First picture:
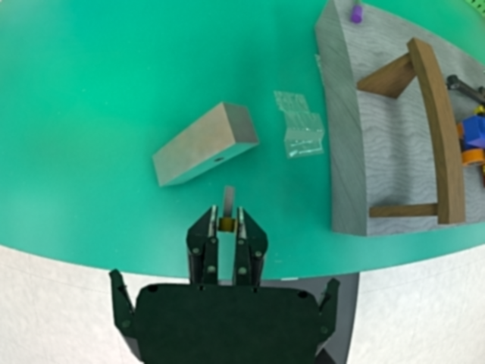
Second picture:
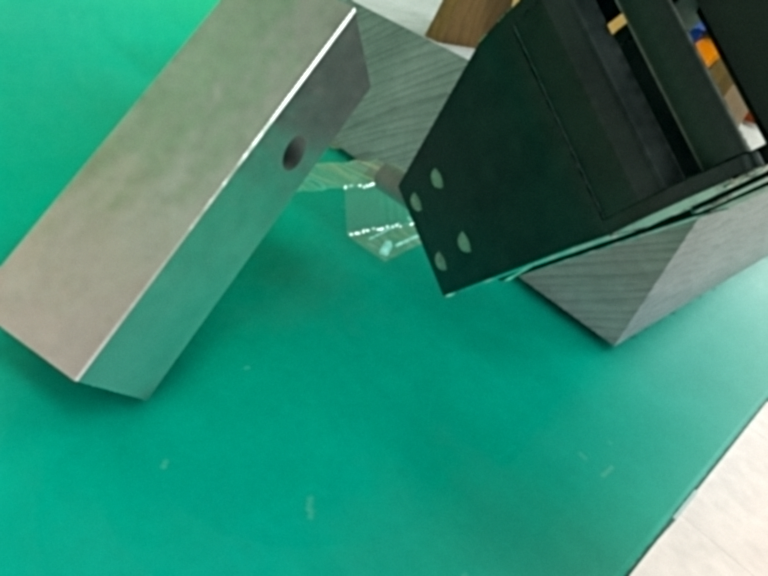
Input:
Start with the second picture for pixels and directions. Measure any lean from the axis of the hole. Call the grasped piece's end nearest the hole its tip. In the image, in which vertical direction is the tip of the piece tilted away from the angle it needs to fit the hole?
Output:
Up
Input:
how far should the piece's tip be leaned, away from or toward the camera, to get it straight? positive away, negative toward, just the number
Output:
-23°
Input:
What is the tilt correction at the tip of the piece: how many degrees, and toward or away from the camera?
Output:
23° toward the camera
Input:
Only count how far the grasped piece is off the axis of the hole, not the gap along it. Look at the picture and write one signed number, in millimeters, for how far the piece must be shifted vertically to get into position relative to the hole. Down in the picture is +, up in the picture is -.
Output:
+6 mm
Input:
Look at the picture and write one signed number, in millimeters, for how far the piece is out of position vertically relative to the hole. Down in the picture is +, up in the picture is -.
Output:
-6 mm
